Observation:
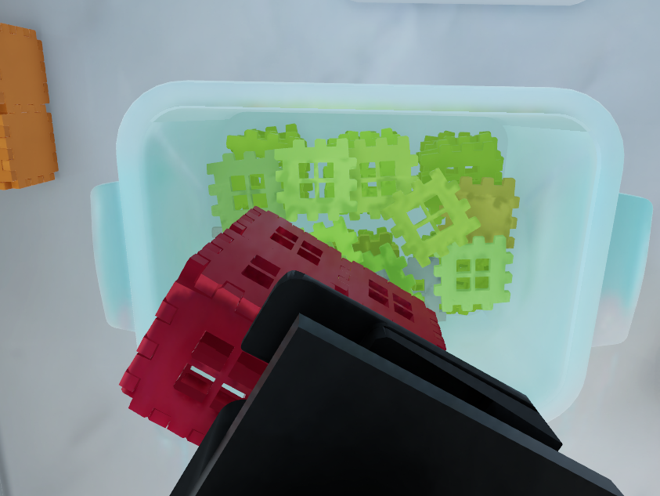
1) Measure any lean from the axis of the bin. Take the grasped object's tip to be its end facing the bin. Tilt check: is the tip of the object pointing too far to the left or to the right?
right
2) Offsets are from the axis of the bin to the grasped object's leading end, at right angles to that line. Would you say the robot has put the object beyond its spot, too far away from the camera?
Yes
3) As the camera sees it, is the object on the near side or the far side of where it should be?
the far side
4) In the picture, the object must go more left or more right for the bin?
More right
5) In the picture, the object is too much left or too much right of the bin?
Too much left
